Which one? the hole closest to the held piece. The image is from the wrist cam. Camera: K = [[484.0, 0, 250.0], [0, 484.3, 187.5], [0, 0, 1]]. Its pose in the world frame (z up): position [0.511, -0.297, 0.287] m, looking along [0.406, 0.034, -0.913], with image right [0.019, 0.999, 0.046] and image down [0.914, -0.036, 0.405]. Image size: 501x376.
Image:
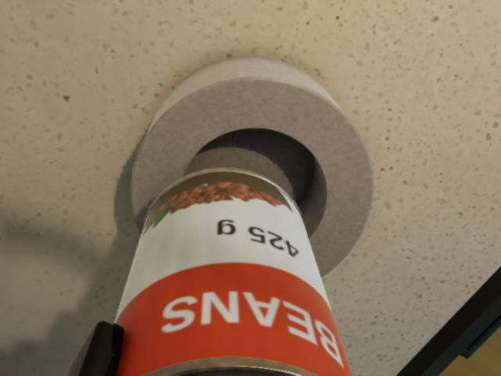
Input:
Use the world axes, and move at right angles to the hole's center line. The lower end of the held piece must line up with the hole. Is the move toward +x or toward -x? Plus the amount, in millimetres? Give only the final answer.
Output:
-x, 5.9 mm

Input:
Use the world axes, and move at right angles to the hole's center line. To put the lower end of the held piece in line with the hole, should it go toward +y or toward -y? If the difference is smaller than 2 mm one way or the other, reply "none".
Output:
+y

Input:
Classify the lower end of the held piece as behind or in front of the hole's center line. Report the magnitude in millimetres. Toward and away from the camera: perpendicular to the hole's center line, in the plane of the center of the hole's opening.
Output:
Behind, 5.6 mm

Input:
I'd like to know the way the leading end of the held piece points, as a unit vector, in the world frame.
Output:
[-0.01, -0.01, -1.00]

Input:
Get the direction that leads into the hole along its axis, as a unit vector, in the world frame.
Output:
[0.00, 0.00, -1.00]

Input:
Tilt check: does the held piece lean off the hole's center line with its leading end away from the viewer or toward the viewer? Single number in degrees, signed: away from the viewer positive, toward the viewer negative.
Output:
-1

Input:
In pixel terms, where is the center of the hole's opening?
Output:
[253, 199]

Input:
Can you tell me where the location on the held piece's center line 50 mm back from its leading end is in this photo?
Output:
[225, 316]

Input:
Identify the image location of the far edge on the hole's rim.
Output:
[256, 262]

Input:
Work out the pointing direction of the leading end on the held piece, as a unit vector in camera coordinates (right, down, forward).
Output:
[-0.05, -0.41, 0.91]

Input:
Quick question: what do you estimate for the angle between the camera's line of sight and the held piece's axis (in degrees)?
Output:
31°

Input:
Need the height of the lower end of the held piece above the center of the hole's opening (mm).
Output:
33.4 mm

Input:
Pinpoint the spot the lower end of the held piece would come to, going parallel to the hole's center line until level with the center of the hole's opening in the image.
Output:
[224, 211]

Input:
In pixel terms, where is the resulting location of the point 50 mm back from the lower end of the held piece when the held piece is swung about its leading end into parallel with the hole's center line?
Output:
[224, 315]
